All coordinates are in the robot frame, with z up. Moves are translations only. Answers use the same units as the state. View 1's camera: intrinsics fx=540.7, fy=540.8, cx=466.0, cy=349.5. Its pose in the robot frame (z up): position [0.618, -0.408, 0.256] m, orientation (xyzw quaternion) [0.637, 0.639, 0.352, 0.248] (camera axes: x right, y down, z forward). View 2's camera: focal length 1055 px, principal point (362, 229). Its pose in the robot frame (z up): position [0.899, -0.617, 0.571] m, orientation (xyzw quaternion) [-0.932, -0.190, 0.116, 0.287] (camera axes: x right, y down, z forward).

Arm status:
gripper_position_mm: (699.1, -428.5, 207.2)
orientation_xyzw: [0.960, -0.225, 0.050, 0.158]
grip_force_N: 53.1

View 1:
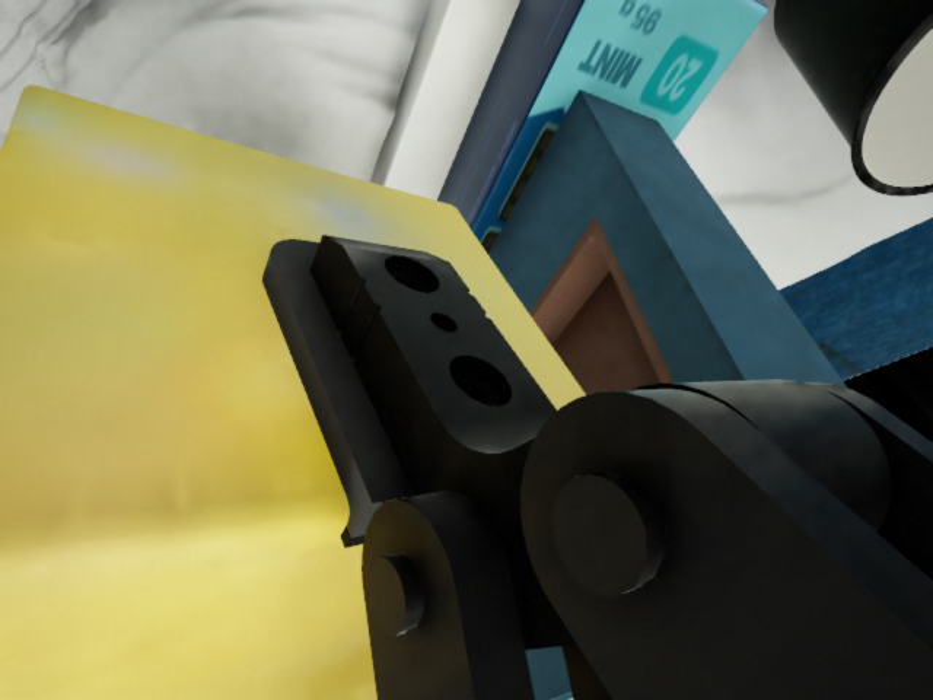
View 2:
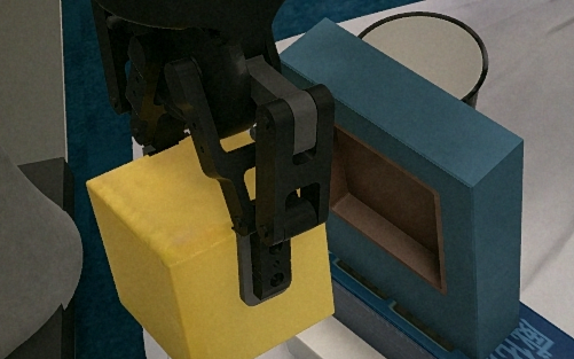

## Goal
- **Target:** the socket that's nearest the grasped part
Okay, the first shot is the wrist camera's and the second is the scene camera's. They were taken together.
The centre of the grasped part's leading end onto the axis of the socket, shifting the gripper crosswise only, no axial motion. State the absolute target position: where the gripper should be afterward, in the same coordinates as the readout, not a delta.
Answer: (714.1, -433.7, 188.3)
